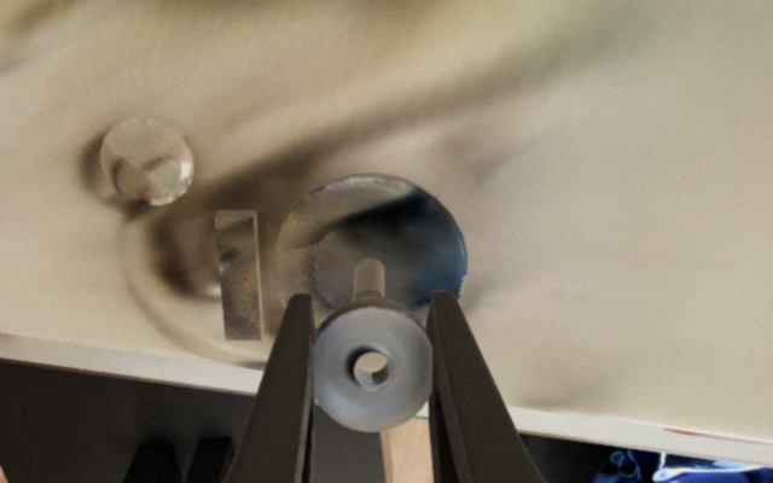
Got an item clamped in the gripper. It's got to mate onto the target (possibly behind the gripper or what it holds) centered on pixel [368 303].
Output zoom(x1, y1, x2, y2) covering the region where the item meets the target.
zoom(260, 260, 470, 470)
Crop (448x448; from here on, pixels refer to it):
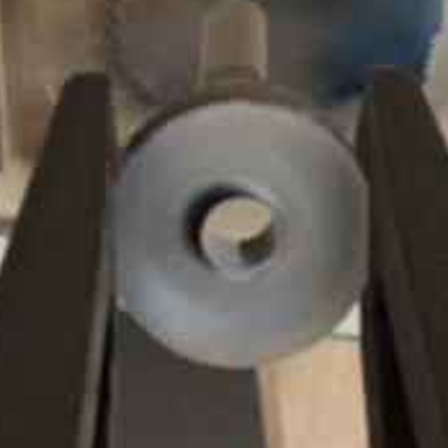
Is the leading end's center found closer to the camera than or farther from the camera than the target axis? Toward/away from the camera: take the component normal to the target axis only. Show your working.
Leading end at (237, 204), target at (232, 92)
Gap along the axis ≈ 4.3 mm
Pushed straight on, it lands at (238, 175)
Its miss has a component of 82.2 px farther from the camera
Scale that way ≈ 10.23 px/mm
Offset = 82.2 / 10.23 = 8.0 mm
So: Farther
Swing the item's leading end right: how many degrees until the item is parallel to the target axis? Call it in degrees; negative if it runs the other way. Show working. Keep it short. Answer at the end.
Leading end at (237, 204)
10 mm back along its center line: (242, 242)
If it were straight, that would be at (235, 280)
The difference has a component of 5.2 px right
At about 13.19 px/mm, that's 5.2 / 13.19 = 0.4 mm
Its back end leans asin(0.4 / 10) = 2° that way, so its leading end points left
So: 2
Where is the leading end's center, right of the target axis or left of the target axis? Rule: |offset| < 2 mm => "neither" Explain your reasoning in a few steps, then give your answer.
Leading end at (237, 204), target at (232, 92)
Gap along the axis ≈ 4.3 mm
Pushed straight on, it lands at (238, 175)
Its miss has a component of 7.7 px right
Scale that way ≈ 11.99 px/mm
Offset = 7.7 / 11.99 = 0.6 mm
So: neither
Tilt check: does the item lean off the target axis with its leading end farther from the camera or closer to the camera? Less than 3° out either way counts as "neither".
Farther
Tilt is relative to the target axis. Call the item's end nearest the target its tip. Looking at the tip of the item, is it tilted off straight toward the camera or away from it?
Away
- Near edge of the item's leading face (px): (238, 79)
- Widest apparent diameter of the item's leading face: 255 px
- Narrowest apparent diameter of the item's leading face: 245 px
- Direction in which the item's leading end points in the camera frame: [-0.06, -0.13, 0.99]
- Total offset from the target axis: 8.1 mm
